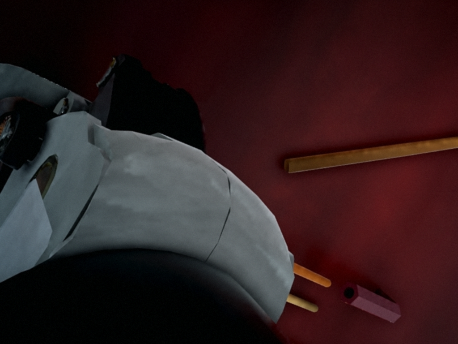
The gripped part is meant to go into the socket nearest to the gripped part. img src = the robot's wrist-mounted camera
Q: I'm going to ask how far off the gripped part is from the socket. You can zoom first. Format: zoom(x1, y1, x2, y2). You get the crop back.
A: zoom(290, 240, 390, 340)
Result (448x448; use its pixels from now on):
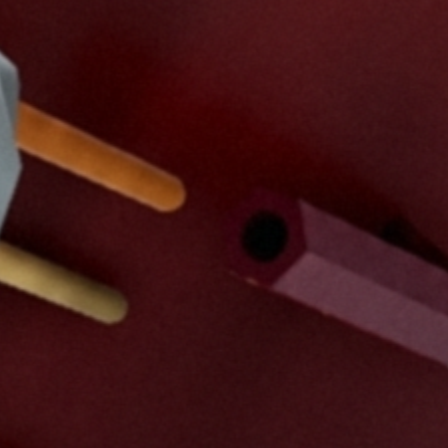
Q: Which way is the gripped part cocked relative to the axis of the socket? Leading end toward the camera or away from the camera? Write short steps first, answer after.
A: If it were straight, the gripped part would be seen about 36° from end-on
It's seen about 41° from end-on
Its tail end leans 41 - 36 = 5° away from the camera, so its leading end points toward the camera
Answer: Toward
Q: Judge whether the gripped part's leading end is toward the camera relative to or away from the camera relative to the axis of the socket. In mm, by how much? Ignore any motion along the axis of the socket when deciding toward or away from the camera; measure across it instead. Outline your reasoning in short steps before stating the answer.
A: Leading end at (174, 196), socket at (264, 236)
Gap along the axis ≈ 10.3 mm
Pushed straight in, it lands at (221, 217)
Its miss has a component of 46.7 px away from the camera
Scale that way ≈ 7.07 px/mm
Offset = 46.7 / 7.07 = 6.6 mm
Answer: Away, 6.6 mm
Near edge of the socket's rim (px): (285, 246)
